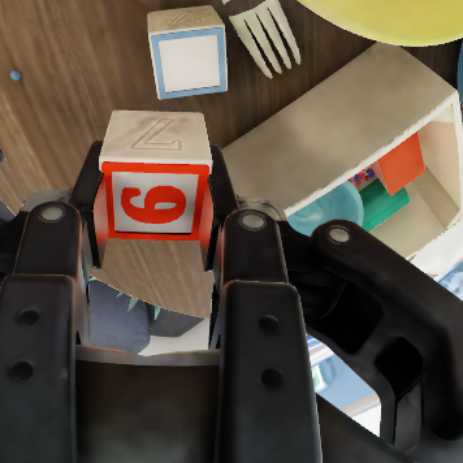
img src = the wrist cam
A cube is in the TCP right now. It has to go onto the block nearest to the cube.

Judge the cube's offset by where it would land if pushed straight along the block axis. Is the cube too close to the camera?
No.
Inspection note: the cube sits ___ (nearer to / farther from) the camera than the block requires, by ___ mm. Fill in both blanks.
Farther from, 16 mm
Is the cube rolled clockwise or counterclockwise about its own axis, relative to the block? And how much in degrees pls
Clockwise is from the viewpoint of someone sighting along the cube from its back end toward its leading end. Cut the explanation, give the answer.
Clockwise, 9.2°
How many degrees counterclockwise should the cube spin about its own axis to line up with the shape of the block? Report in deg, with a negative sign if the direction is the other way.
9.2
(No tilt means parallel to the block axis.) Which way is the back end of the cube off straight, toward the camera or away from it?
Toward the camera, by 6.4°.
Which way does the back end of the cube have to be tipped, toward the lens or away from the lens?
Away from the lens
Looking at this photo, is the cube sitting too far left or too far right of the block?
It's sitting too far left.
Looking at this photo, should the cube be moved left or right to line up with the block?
It should be moved right.
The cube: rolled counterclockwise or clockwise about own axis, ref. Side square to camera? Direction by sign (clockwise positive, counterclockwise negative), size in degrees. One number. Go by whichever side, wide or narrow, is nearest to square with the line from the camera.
-0.4
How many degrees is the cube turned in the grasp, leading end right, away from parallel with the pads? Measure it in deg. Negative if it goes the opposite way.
-0.2
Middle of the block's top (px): [190, 64]
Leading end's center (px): [156, 148]
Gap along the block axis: 30 mm
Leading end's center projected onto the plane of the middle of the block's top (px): [153, 105]
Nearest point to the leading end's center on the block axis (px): [202, 102]
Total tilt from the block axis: 6.8°
